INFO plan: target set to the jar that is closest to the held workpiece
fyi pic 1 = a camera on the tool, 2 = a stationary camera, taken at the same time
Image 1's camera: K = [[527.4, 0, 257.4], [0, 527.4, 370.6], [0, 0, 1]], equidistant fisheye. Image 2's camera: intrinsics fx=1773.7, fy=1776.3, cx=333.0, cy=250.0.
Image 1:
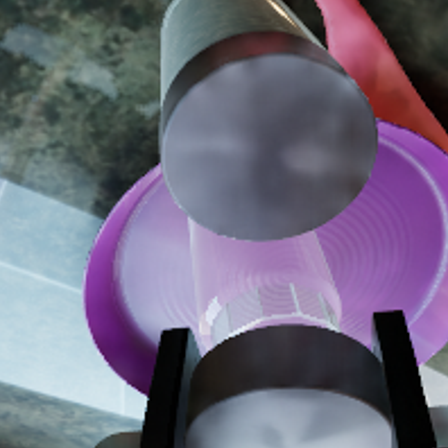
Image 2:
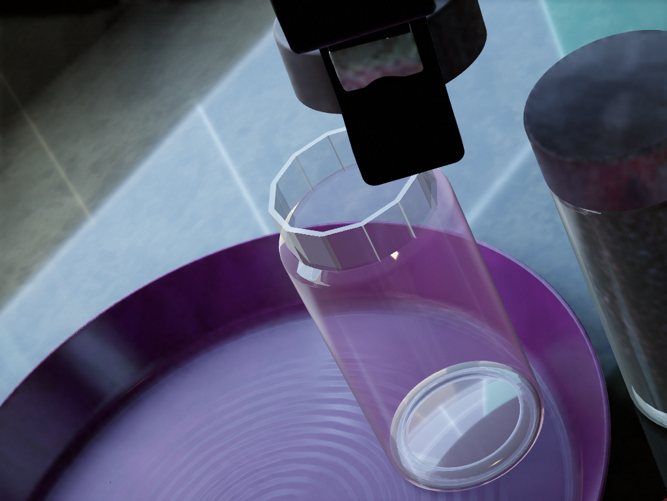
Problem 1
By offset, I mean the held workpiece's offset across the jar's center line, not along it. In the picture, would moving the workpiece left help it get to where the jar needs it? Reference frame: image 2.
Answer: Yes

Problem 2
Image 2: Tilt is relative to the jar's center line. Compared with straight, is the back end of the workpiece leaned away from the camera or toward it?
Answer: Away from the camera

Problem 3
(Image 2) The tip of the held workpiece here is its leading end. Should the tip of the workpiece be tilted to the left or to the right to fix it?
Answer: The tip should be tilted to the right.
